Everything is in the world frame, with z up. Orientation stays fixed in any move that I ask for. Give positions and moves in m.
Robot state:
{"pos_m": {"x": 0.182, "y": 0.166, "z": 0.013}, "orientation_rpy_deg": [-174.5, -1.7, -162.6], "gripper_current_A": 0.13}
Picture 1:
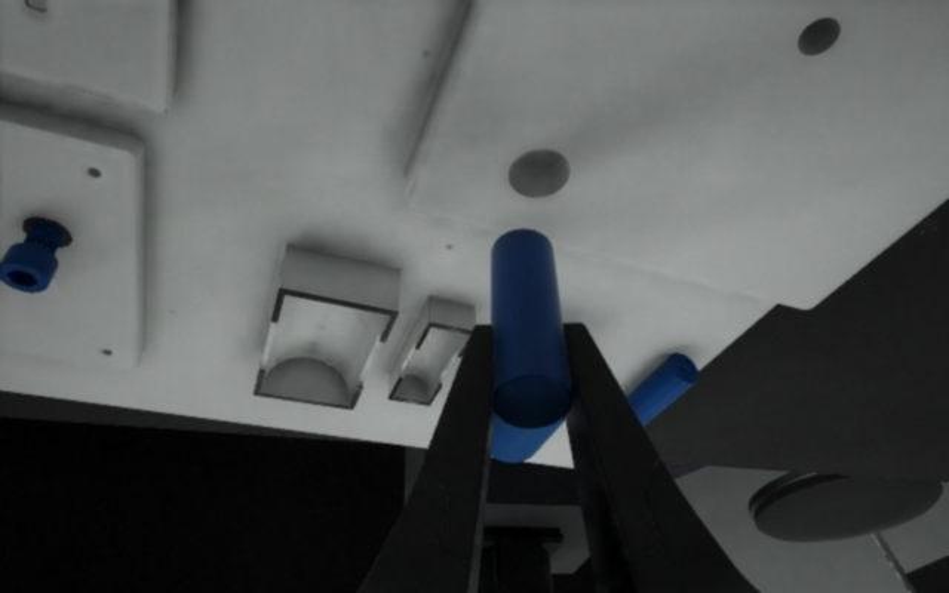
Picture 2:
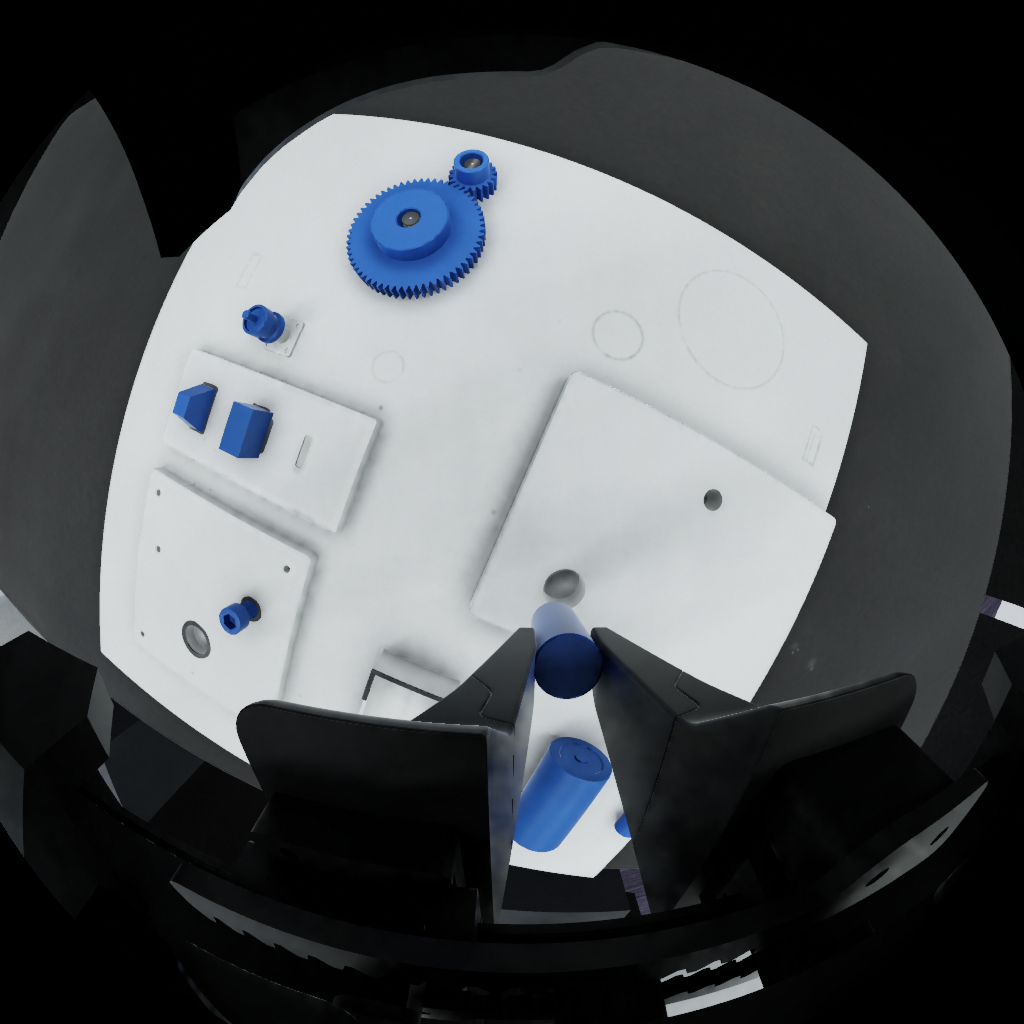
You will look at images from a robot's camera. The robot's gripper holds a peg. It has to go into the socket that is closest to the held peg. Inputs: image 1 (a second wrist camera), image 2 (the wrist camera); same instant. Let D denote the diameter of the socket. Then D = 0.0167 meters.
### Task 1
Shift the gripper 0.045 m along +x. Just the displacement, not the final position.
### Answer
{"x": 0.045, "y": 0.000, "z": 0.000}
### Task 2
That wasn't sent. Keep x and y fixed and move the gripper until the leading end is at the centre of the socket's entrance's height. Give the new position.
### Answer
{"x": 0.182, "y": 0.166, "z": -0.012}
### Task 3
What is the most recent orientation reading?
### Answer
[-174.5, -1.7, -162.6]
